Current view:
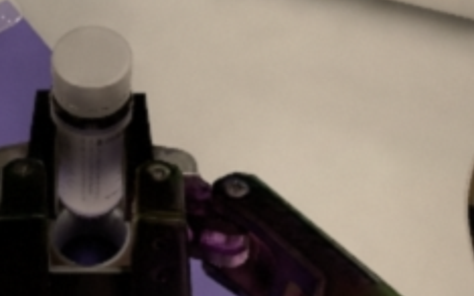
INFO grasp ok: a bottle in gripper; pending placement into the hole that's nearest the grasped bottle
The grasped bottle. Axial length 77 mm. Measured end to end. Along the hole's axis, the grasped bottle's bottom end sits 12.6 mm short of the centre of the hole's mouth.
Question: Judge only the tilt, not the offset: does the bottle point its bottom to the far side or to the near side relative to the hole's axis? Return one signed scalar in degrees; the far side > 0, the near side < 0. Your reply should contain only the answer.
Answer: 7.1

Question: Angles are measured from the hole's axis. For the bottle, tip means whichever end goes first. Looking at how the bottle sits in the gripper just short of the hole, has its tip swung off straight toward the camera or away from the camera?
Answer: Its tip has swung 7.1° away from the camera.

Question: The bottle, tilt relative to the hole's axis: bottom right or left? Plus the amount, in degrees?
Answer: left, 0.6°

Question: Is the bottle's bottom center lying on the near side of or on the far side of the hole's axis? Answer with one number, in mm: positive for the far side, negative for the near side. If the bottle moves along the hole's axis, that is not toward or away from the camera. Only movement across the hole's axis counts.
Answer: 9.5

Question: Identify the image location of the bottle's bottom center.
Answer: (90, 191)

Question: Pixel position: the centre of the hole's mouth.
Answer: (90, 232)

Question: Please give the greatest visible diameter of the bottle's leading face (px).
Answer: 65 px

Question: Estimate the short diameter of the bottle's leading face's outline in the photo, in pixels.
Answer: 57 px

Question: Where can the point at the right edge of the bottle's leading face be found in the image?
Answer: (122, 190)

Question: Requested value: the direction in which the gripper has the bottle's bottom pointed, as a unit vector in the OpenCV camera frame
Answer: [0.03, 0.52, 0.85]

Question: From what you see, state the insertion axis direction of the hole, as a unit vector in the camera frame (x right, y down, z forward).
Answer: [0.04, 0.62, 0.78]

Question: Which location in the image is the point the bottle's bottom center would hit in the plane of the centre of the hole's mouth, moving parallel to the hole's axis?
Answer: (90, 210)

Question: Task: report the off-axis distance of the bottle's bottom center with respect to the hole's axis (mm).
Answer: 9.5 mm
